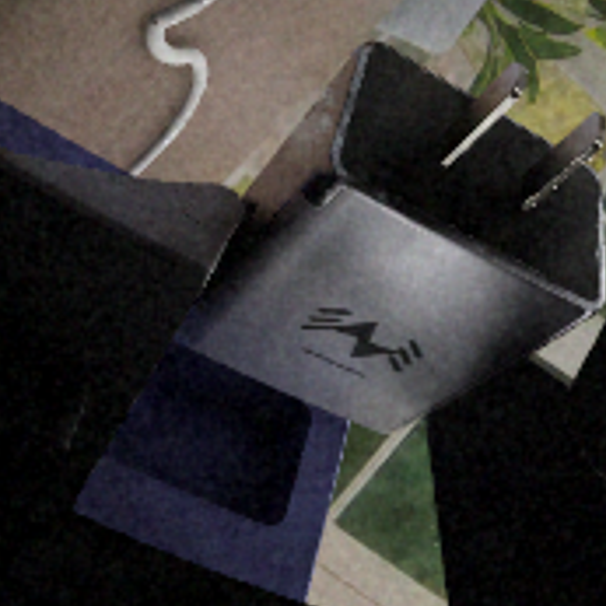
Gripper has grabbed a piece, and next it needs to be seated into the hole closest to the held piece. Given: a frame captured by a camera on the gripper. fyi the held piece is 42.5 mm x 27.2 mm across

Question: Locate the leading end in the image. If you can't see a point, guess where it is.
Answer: (306, 329)
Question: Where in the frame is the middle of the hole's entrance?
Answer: (199, 423)
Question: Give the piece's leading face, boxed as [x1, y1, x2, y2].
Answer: [171, 216, 418, 442]
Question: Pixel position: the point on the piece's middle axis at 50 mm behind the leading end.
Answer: (477, 179)
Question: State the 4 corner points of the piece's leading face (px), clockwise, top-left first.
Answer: (220, 216), (418, 316), (396, 442), (171, 342)
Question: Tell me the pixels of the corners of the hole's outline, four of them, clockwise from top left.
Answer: (122, 314), (315, 407), (281, 531), (67, 437)
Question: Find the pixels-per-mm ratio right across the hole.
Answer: 5.1
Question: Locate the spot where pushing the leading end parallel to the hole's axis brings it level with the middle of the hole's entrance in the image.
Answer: (245, 382)
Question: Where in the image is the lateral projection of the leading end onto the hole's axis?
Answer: (255, 375)
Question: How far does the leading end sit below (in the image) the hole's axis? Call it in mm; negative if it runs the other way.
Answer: -11
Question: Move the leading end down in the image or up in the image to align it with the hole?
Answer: down
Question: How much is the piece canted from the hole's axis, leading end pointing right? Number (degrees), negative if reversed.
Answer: -0.6
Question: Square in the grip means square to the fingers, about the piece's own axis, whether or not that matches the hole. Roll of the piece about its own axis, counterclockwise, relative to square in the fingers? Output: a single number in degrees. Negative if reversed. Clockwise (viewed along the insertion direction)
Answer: 1.0
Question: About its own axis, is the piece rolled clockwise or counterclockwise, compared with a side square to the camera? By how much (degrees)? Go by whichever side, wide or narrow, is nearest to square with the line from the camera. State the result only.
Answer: counterclockwise, 28.5°
